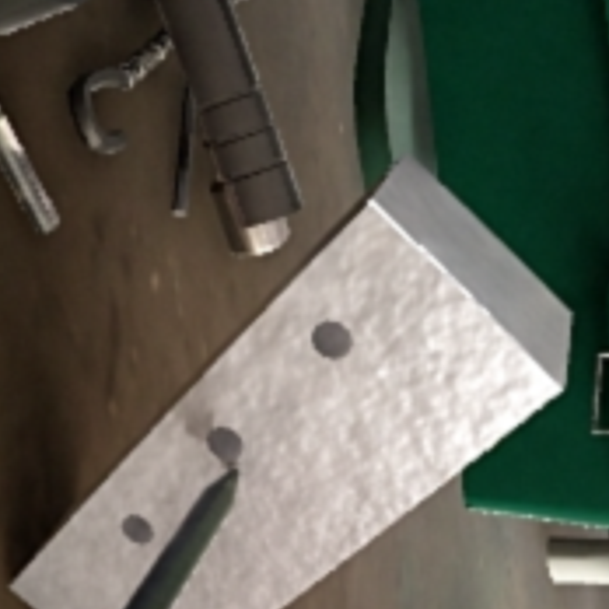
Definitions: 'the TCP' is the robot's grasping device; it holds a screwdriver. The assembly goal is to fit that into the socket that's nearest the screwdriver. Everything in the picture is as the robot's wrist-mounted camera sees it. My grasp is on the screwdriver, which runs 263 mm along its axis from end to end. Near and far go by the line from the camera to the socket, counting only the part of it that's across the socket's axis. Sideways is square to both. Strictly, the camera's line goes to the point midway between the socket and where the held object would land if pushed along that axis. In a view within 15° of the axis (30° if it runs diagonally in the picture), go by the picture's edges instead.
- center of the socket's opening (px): x=225, y=443
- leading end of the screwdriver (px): x=234, y=473
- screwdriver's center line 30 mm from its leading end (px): x=167, y=578
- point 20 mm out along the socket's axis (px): x=181, y=509
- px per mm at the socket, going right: 6.0
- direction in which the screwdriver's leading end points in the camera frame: [0.31, -0.54, 0.79]
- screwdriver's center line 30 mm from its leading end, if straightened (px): x=168, y=579

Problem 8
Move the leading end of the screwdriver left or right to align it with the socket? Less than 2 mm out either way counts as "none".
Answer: left

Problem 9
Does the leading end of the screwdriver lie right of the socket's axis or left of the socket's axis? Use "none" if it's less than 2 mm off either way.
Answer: right

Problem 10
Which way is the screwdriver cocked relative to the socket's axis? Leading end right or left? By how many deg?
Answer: right, 1°

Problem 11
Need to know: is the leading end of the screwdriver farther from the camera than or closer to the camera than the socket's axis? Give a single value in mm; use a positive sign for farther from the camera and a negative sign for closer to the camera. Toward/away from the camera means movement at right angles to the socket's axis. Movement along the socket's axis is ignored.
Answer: 3.9

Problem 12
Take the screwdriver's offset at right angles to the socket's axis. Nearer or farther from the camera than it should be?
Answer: farther
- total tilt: 1°
